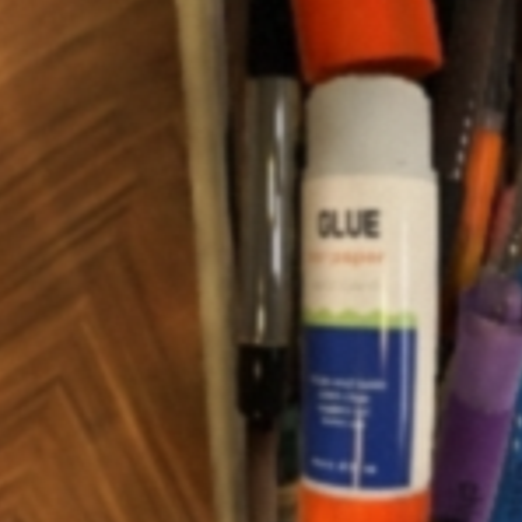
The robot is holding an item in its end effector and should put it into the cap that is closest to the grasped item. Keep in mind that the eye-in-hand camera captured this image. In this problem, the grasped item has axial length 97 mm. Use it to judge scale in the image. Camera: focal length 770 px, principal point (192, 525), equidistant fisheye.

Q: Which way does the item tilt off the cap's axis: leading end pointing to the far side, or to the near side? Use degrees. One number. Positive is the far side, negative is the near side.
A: 5
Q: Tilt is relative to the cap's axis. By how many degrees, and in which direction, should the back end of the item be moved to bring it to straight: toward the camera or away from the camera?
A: 5°, away from the camera
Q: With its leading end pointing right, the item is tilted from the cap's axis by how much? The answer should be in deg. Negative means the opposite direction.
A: 6
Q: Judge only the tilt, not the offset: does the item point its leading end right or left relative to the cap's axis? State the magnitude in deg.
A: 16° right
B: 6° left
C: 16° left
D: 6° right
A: D
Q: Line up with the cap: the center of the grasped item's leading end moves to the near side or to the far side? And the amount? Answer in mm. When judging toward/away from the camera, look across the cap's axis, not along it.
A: Hard to tell from this view: probably between 5 mm to the near side and 9 mm to the far side. A closer look or another angle would help.
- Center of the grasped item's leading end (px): (366, 88)
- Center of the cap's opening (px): (373, 72)
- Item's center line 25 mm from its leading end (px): (371, 209)
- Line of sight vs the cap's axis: 77°
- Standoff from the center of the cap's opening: 3 mm
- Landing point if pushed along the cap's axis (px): (364, 74)
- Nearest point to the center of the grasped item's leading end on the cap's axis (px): (376, 87)
